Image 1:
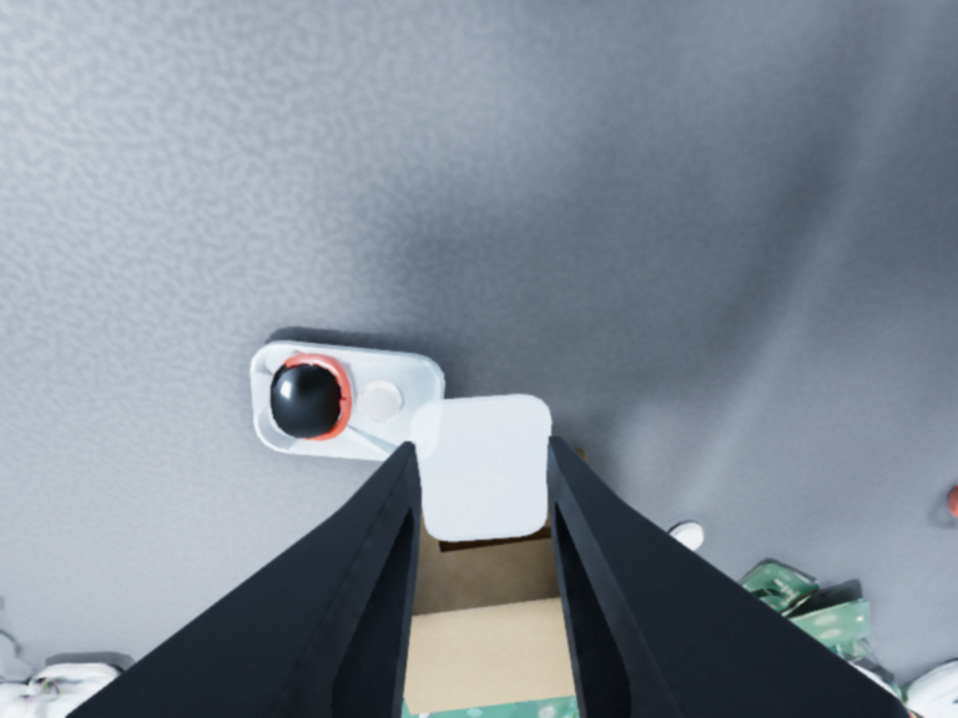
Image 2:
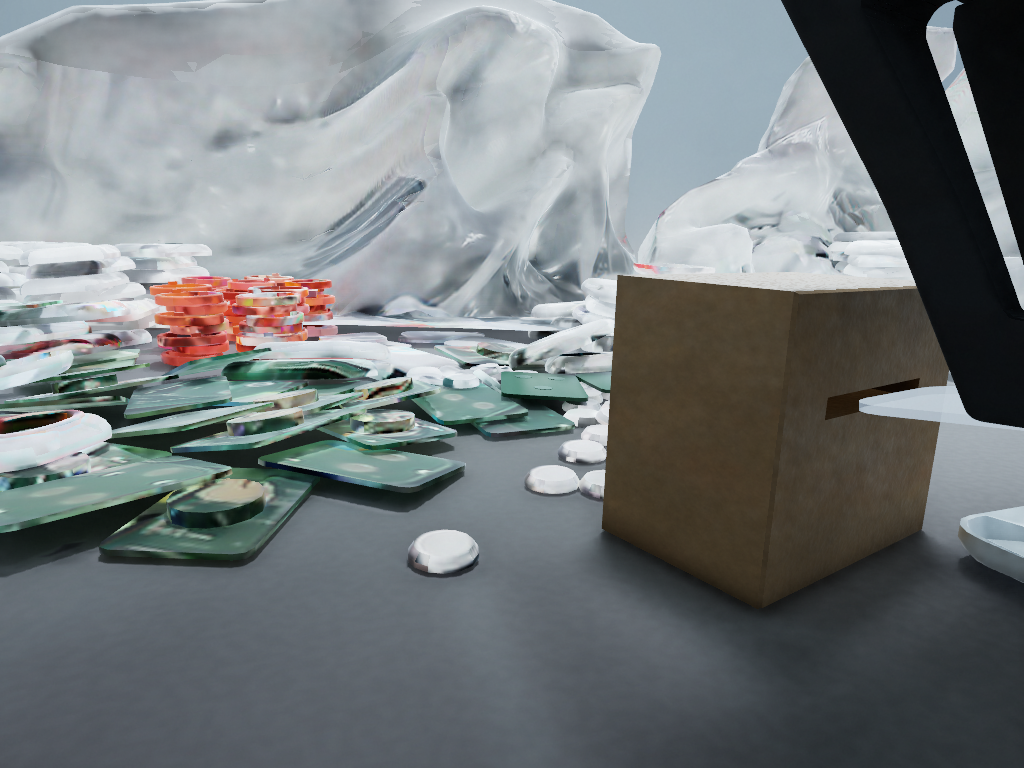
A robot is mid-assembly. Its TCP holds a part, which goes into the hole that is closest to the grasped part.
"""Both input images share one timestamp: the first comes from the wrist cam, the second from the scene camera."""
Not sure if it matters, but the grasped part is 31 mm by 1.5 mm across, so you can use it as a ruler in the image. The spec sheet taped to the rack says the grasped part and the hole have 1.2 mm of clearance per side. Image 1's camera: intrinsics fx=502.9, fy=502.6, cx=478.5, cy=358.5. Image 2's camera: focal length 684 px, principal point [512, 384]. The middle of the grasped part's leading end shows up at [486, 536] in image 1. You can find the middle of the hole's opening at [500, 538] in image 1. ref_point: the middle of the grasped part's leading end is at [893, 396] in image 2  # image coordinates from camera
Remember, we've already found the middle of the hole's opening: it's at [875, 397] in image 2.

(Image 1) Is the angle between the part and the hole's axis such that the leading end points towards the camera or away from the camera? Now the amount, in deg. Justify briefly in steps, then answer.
Leading end at [486, 536]
30 mm back along its center line: [482, 456]
If it were straight, that would be at [469, 445]
The difference has a component of 11.3 px towards the camera
At about 2.61 px/mm, that's 11.3 / 2.61 = 4.3 mm
Its tail end leans asin(4.3 / 30) = 8° that way, so its leading end points away from the camera
Answer: 8 deg away

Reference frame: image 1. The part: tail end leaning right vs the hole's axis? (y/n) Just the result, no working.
Yes

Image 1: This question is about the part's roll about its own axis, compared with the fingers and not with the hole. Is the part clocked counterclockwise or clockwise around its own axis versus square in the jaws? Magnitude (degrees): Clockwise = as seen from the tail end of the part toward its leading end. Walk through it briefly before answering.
Across its leading end, its midline runs from [439, 540] to [534, 533]
Square in the fingers, that would run from [439, 537] to [534, 535]
So it's rolled about 3° counterclockwise
Answer: 3 deg counterclockwise

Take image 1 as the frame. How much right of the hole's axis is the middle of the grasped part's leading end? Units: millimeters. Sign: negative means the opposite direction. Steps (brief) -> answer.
Leading end at [486, 536], hole at [500, 538]
Gap along the axis ≈ 1.5 mm
Pushed straight in, it lands at [487, 540]
Its miss has a component of 12.4 px left
Scale that way ≈ 3.76 px/mm
Offset = 12.4 / 3.76 = 3.3 mm
Answer: -3.3

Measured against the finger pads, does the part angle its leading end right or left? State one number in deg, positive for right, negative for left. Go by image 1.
0

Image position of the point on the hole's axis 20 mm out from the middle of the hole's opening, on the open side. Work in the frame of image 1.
[489, 480]

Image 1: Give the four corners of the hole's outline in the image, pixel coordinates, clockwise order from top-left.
[438, 541], [561, 525], [564, 536], [437, 553]

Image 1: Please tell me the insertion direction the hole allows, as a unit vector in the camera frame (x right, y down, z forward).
[0.14, 0.88, 0.45]

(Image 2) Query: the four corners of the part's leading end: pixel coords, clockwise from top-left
[851, 400], [931, 385], [931, 393], [851, 409]

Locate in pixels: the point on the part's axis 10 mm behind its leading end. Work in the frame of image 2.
[950, 401]

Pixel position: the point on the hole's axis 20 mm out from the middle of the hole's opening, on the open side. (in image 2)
[1001, 423]

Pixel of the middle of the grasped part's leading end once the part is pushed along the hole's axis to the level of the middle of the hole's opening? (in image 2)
[884, 395]
